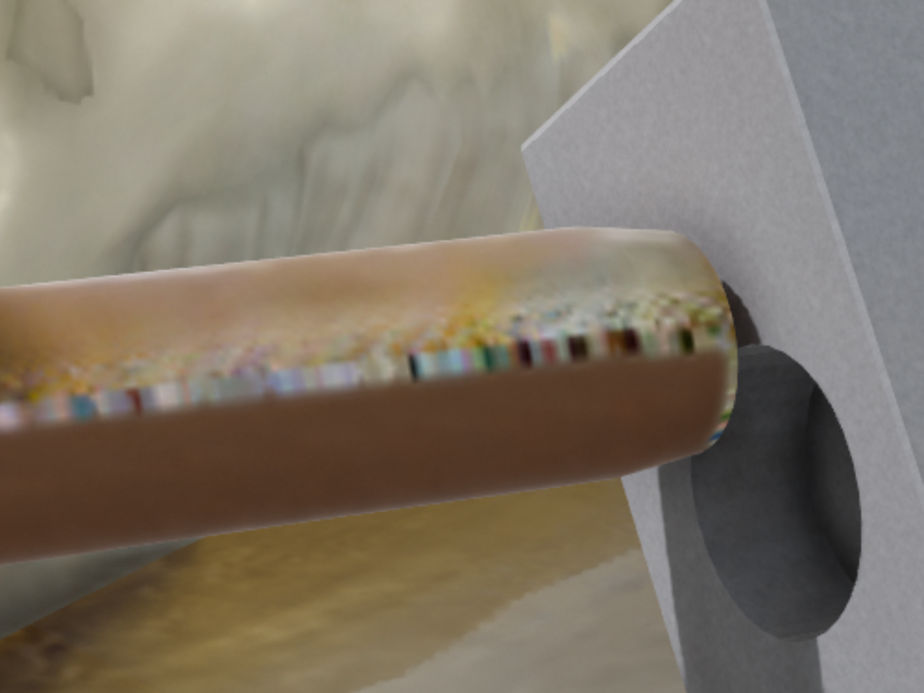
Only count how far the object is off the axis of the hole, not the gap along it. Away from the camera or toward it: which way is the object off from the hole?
away

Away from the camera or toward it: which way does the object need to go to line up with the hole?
toward

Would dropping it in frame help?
Yes

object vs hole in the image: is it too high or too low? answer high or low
high

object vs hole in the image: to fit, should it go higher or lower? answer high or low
low
